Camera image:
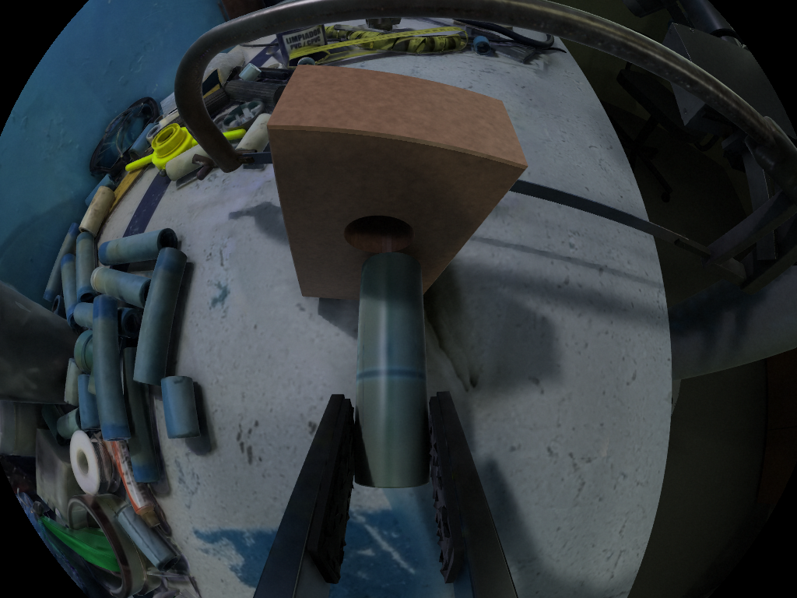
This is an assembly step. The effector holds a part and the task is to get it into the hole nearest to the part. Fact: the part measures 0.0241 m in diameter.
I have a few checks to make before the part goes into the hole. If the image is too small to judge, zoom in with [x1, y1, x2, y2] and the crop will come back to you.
[260, 160, 590, 490]
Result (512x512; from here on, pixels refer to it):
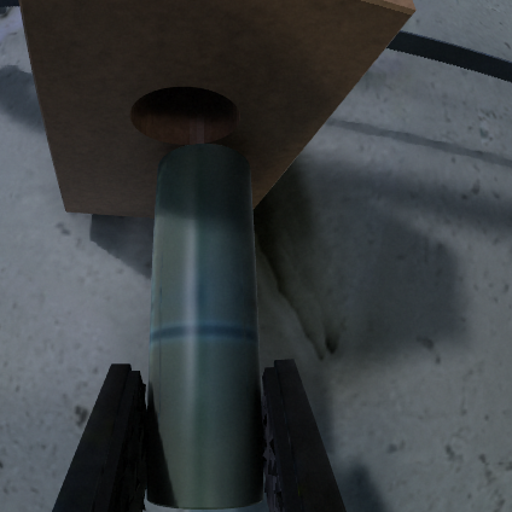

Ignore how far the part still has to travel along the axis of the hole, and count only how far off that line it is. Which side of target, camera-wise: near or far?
Far.

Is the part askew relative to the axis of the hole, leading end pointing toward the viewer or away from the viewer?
Away

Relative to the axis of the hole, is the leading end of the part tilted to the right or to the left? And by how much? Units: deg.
Left, 0.2 degrees

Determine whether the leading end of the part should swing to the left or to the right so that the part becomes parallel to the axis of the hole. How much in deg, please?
Right, 0.2 degrees

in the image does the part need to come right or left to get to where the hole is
left

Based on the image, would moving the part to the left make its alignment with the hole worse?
No
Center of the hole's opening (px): [184, 118]
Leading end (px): [204, 169]
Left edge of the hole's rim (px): [130, 118]
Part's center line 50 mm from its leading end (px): [204, 364]
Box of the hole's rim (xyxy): [130, 86, 239, 144]
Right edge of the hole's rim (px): [240, 119]
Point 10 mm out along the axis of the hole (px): [183, 157]
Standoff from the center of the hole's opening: 4.4 mm
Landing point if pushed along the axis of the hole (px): [204, 154]
